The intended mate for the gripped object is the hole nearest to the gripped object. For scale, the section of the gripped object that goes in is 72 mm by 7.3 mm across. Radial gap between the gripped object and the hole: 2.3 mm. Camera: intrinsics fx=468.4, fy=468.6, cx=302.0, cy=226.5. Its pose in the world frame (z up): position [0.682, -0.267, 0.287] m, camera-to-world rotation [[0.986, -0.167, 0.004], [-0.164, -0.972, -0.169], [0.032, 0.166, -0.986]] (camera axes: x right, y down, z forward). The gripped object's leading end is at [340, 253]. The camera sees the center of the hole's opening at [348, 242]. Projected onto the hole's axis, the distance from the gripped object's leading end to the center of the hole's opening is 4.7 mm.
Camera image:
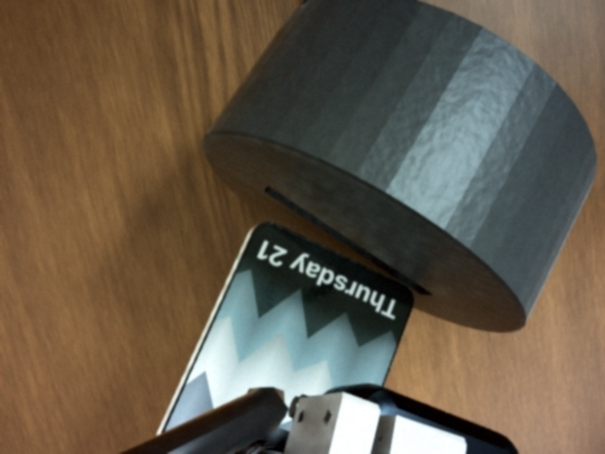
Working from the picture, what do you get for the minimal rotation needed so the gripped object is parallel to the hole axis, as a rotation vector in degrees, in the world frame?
[-2, -2, -8]
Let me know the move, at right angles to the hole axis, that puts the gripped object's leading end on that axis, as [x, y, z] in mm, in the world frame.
[0.6, 0.8, 2.9]
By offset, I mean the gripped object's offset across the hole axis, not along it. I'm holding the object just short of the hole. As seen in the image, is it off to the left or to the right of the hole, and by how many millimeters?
To the left, 1 mm
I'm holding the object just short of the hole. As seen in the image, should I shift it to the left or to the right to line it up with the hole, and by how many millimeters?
To the right, 1 mm
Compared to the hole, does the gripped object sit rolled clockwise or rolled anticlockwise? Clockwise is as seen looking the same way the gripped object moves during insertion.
Clockwise
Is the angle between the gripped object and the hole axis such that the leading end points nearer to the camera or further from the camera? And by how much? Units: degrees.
1.7 deg nearer
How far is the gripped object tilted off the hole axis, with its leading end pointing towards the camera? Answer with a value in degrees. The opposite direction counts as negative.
1.7
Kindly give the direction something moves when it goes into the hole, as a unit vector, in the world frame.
[0.65, 0.69, -0.32]
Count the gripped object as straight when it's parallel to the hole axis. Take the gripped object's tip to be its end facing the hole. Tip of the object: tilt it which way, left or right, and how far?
7.9° to the right
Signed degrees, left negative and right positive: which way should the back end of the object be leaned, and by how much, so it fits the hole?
-7.9°
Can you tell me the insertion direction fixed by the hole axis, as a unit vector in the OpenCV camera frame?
[0.52, -0.83, 0.20]
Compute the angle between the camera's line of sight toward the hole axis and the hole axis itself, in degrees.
77.1
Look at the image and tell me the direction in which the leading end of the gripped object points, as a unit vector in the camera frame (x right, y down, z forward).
[0.39, -0.90, 0.19]
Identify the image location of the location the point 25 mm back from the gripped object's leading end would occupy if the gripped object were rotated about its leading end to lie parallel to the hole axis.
[307, 309]
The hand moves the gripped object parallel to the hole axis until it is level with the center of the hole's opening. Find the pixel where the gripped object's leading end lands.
[346, 243]
